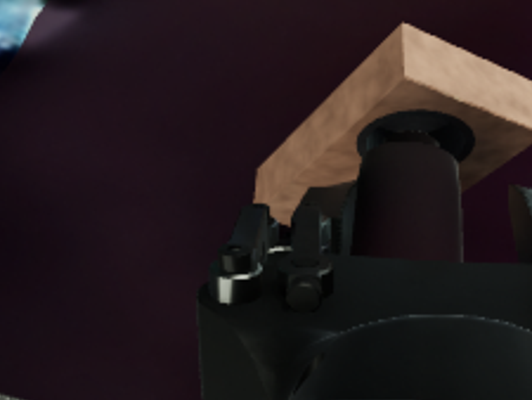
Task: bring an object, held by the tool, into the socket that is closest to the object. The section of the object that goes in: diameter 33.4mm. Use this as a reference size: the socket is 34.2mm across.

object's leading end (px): (410, 142)
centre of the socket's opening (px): (415, 144)
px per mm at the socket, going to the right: 2.9
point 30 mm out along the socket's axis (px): (419, 221)
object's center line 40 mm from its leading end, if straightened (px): (414, 249)
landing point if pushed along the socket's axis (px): (410, 135)
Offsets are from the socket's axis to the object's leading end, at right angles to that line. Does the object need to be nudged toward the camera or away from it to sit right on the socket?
Away from it
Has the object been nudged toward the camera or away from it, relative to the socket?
Toward it
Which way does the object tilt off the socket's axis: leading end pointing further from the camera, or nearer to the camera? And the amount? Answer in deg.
nearer, 3.4 degrees
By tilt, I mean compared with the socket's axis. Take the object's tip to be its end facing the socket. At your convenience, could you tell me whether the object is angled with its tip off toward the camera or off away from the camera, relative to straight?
Toward
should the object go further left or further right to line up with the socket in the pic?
further right
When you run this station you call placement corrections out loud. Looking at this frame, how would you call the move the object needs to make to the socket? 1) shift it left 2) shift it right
2
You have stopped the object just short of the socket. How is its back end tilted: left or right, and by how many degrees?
Left, 4.5°
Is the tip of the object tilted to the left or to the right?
The tip is tilted to the right.
